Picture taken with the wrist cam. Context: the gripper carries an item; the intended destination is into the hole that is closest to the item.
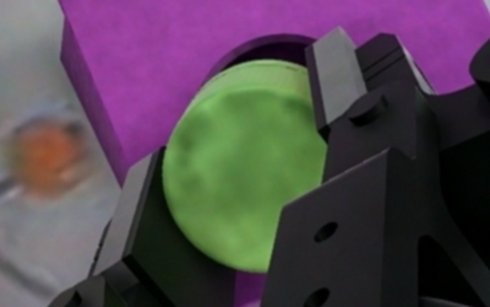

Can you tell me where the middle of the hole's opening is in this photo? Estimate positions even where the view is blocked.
(283, 126)

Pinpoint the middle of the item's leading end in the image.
(269, 149)

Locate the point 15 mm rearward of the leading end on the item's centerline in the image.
(260, 178)

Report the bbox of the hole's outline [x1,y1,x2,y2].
[191, 34, 377, 221]

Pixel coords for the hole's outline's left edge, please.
(190, 127)

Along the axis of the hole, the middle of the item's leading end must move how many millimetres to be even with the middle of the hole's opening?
Hard to tell from nearly end-on: about 0 to 18 mm. A side view would help.

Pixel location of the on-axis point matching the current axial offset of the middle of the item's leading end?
(280, 121)

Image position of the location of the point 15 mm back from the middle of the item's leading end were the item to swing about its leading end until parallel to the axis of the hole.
(264, 145)

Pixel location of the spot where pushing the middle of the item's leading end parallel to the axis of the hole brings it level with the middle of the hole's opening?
(273, 151)

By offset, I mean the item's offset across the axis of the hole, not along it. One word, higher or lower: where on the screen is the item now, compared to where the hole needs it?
lower

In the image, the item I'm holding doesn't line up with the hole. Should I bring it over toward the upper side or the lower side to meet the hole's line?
upper

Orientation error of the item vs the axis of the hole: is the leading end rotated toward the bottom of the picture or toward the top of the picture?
up

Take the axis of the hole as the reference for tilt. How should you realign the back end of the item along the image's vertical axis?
Tilt it up

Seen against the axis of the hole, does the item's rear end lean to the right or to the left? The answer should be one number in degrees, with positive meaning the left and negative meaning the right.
2.5

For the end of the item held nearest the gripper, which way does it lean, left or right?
left

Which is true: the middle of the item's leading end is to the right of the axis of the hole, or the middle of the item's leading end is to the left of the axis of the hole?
left

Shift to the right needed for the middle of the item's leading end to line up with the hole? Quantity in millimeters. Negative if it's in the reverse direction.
2
